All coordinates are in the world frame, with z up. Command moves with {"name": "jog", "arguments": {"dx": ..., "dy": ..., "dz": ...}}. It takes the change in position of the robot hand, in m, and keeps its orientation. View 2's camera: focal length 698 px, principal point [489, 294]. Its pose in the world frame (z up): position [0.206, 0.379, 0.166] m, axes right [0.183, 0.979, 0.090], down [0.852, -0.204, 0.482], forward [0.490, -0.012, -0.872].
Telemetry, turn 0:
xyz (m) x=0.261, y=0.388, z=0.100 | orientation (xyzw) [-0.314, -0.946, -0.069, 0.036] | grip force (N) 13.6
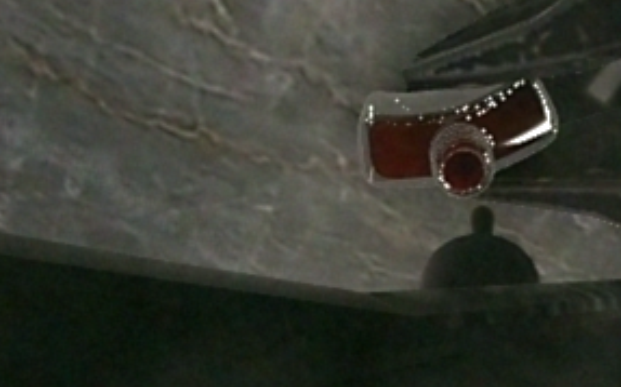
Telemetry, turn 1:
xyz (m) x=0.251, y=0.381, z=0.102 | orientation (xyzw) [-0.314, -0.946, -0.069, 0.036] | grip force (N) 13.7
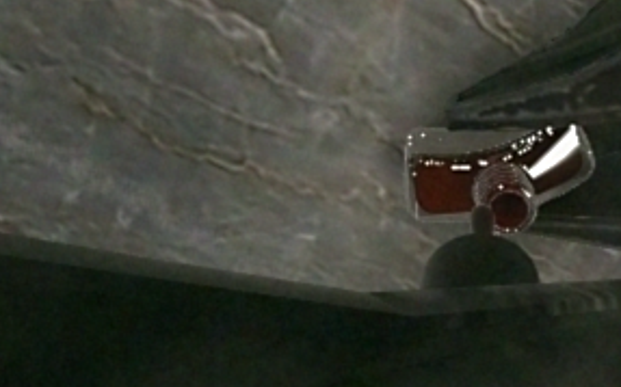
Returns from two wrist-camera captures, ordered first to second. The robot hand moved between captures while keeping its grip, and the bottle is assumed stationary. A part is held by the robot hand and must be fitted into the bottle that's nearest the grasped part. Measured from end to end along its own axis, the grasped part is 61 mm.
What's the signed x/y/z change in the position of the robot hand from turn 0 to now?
x=-0.010, y=-0.007, z=0.002

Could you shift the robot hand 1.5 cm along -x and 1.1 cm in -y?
{"name": "jog", "arguments": {"dx": -0.015, "dy": -0.011, "dz": 0.000}}
